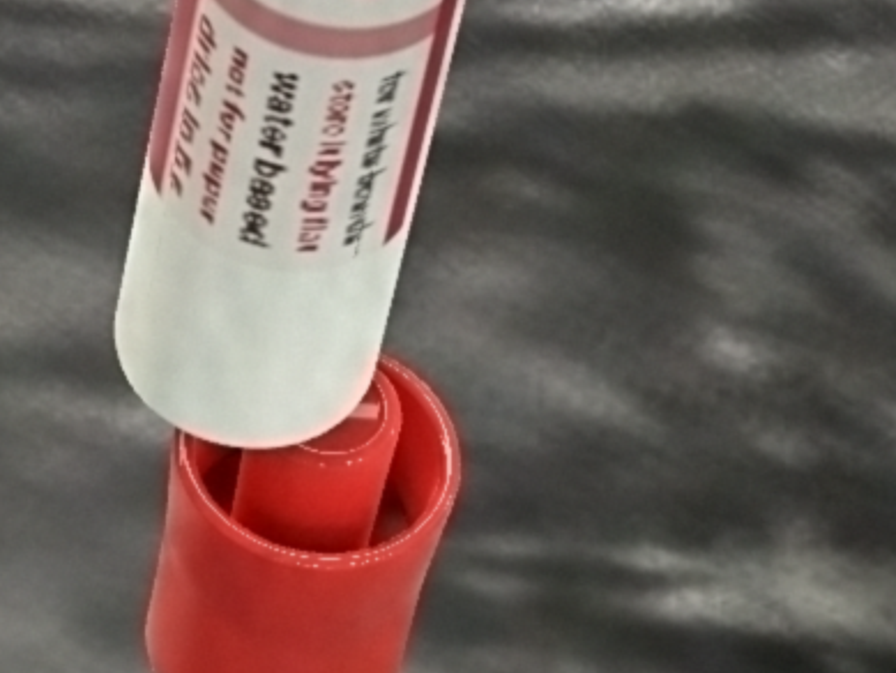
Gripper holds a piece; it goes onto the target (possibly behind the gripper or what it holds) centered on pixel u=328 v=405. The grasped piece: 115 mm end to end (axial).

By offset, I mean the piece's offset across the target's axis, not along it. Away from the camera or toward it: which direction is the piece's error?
Away from the camera.

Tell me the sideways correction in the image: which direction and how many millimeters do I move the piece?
Right, 6.1 mm

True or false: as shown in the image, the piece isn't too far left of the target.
False
